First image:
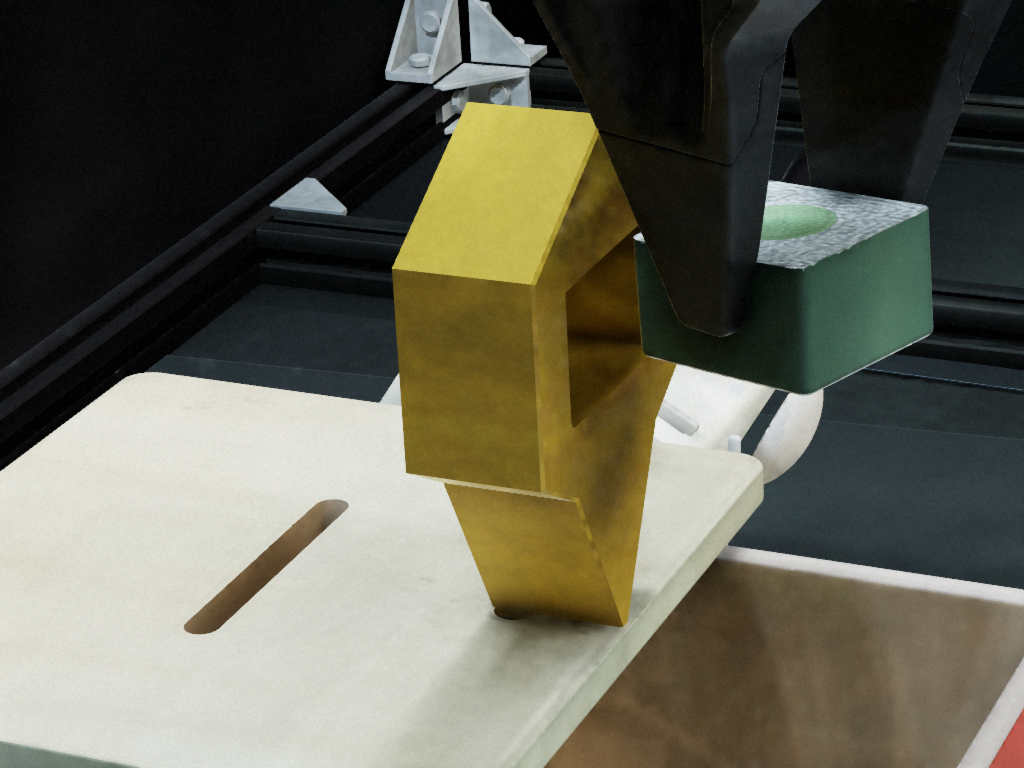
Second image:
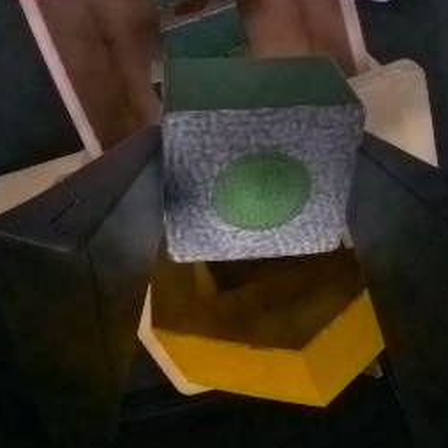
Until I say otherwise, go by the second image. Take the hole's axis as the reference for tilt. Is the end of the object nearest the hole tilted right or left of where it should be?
left
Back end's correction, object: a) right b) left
b
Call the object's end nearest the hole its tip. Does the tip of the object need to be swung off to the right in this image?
Yes.
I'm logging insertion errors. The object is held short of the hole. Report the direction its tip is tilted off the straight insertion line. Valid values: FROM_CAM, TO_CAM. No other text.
FROM_CAM
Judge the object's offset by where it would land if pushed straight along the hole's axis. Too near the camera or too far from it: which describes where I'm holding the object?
Too near the camera.
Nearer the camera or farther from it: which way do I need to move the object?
Farther from it.
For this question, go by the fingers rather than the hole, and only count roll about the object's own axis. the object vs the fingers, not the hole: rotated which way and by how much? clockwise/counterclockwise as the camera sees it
counterclockwise, 6°
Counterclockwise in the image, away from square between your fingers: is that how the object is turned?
Yes
